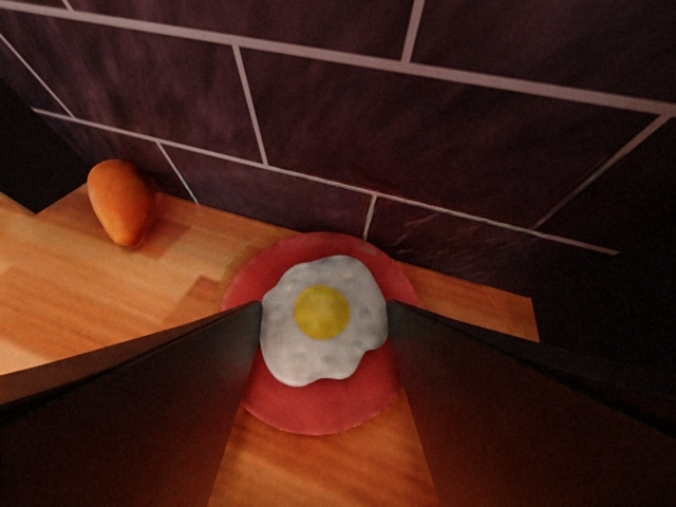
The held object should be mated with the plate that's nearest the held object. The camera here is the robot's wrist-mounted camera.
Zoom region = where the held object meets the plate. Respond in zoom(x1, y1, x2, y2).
zoom(120, 97, 530, 507)
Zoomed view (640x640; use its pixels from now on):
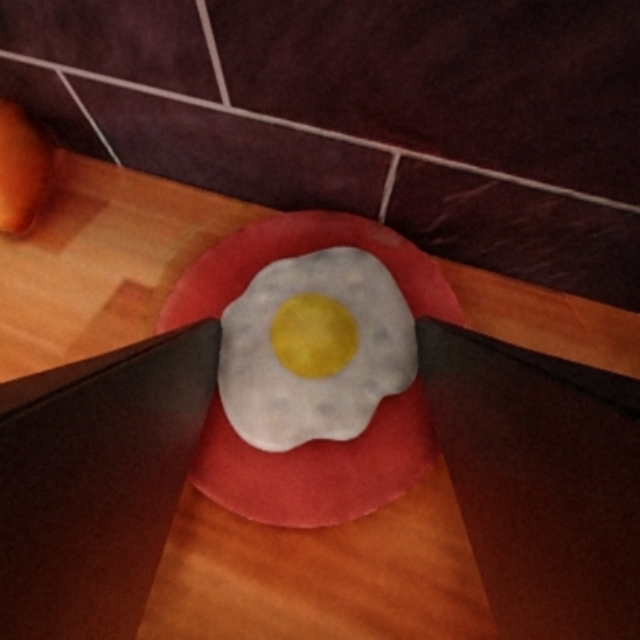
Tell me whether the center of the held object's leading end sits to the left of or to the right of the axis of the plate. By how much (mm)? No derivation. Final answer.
0 mm
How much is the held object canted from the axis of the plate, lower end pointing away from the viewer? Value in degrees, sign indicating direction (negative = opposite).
8.7
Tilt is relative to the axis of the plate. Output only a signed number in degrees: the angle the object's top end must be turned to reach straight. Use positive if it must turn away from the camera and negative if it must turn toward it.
8.7
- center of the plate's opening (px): (317, 330)
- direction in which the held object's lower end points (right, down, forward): [-0.05, 0.43, 0.90]
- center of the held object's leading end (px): (316, 338)
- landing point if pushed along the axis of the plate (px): (316, 343)
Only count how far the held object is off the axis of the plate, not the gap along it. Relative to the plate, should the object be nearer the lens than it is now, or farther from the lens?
Farther
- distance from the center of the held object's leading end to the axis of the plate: 4 mm
